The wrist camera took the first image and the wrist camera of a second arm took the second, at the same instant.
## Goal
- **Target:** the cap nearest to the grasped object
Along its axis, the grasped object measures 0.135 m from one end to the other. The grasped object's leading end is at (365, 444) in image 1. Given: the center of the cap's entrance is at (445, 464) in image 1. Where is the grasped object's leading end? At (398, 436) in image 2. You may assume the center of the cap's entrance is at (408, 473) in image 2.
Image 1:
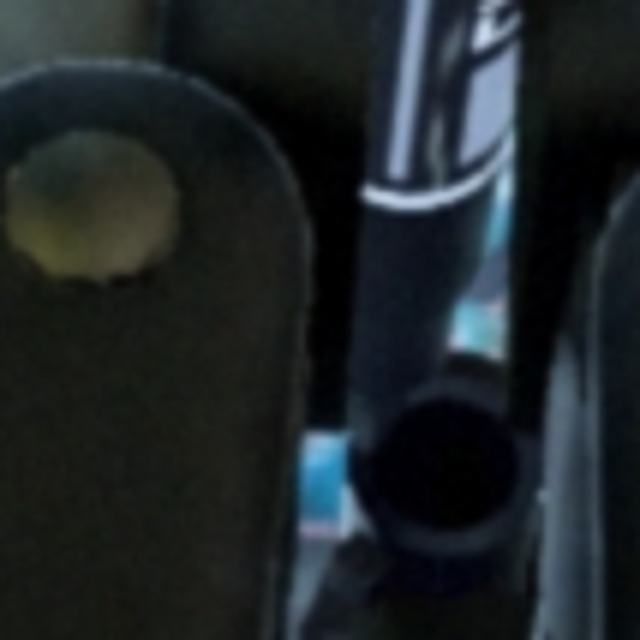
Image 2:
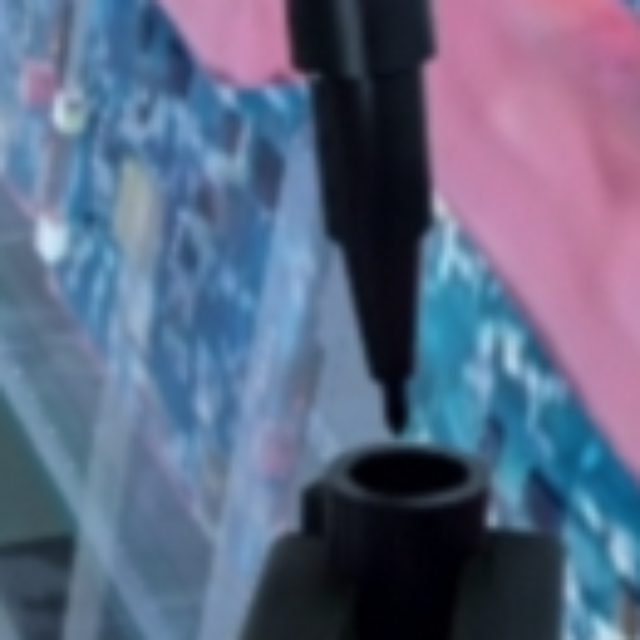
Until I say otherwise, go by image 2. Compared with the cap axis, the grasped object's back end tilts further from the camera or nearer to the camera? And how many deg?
Nearer, 1°
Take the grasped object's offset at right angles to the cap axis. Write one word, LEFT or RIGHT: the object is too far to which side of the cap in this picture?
LEFT
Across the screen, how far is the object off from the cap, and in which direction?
1 mm to the left
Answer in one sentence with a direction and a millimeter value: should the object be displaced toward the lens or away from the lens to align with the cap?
It should be displaced 4 mm toward the lens.
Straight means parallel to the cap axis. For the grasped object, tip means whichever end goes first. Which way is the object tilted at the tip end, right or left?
Right
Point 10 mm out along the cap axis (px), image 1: (460, 372)
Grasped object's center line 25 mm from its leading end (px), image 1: (390, 248)
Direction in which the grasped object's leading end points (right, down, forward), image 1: [-0.06, 0.58, 0.81]
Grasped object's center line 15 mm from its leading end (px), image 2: (379, 225)
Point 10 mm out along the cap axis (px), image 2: (412, 329)
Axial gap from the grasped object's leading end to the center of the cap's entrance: 1 mm
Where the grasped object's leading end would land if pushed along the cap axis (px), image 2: (398, 447)
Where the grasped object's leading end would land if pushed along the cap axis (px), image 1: (364, 451)
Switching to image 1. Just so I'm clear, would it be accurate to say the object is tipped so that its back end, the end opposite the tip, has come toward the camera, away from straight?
Yes
